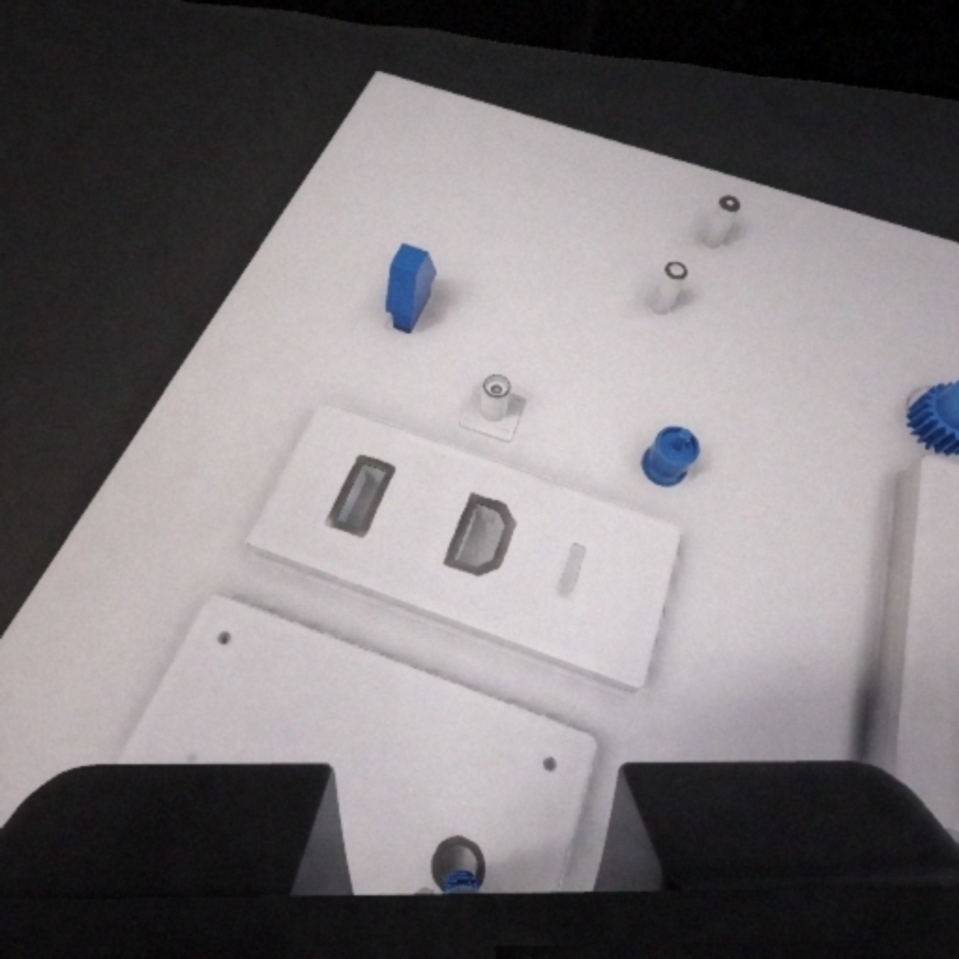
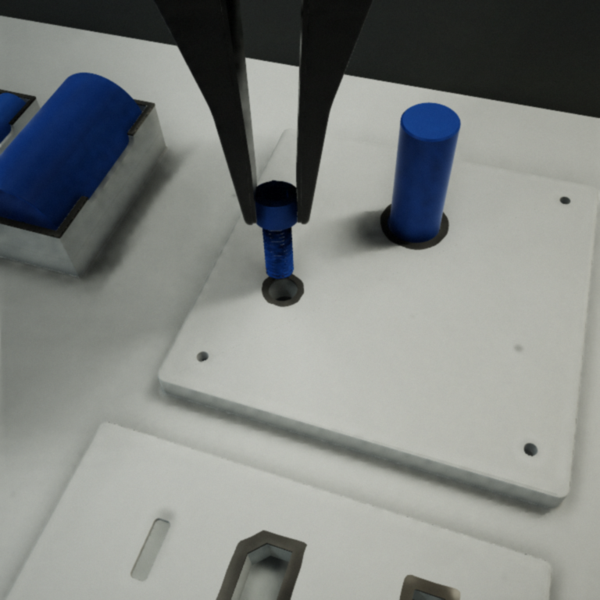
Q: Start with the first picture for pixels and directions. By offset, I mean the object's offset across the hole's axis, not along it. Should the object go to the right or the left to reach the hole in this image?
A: The left

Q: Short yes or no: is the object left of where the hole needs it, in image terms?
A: No

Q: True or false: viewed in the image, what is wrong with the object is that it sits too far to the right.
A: True

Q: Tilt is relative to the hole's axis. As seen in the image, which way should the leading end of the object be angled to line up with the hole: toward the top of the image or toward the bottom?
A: bottom

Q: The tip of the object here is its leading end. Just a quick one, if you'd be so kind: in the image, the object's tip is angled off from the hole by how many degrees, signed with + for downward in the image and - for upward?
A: -11°

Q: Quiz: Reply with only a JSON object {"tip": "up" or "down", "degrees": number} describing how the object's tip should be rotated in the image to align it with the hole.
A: {"tip": "down", "degrees": 11}

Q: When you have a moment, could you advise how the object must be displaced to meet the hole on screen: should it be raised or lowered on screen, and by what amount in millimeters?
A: Raised, 4.4 mm

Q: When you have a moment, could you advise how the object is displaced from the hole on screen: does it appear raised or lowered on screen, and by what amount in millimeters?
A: Lowered, 4.4 mm
